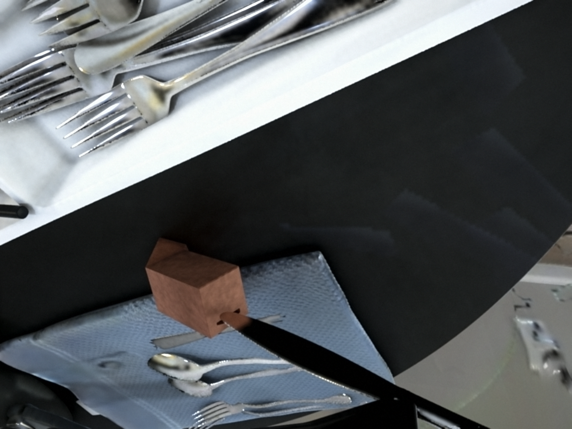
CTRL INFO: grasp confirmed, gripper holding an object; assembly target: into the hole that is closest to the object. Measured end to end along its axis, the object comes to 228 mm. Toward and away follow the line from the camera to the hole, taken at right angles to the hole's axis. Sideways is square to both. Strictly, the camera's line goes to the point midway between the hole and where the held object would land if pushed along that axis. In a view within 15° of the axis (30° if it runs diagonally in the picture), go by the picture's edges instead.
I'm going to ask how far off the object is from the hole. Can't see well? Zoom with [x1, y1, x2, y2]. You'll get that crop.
[140, 210, 290, 360]
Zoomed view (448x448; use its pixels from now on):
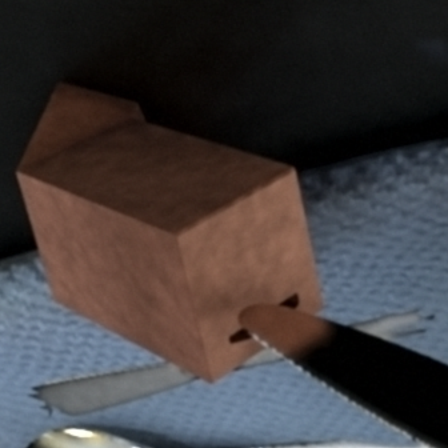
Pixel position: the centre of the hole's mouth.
x=265, y=322
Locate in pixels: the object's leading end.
x=244, y=309
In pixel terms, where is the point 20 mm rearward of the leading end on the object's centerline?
x=310, y=341
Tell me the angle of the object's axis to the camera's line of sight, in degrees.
42.9
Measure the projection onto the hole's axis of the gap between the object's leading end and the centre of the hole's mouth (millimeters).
3.7
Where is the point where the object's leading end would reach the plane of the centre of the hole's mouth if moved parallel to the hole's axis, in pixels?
x=233, y=304
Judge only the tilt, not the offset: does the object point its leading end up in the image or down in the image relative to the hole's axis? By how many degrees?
1.2° up
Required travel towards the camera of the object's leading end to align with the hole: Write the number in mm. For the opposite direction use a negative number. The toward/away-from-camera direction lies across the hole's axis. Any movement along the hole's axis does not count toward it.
-10.2
